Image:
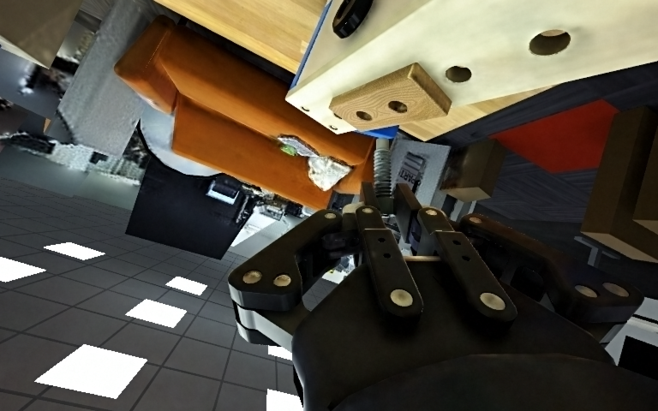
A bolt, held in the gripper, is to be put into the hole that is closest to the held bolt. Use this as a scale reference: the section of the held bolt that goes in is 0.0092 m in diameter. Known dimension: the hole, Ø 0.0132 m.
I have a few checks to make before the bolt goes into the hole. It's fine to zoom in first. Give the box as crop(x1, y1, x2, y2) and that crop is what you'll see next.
crop(310, 60, 430, 180)
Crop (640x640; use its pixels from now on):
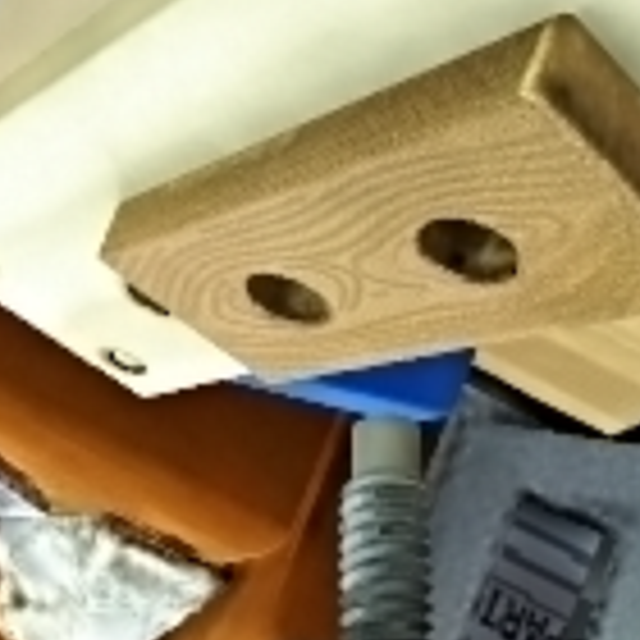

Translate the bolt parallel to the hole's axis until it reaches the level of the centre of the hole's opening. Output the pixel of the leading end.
[453, 250]

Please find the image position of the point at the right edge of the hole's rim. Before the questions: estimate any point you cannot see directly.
[516, 268]

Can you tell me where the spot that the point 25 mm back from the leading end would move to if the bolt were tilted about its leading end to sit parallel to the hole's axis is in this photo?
[315, 605]

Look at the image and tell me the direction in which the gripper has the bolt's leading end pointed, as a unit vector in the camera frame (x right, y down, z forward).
[0.03, -0.98, 0.18]

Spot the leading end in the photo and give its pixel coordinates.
[385, 425]

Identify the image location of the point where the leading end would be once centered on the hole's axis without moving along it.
[398, 428]
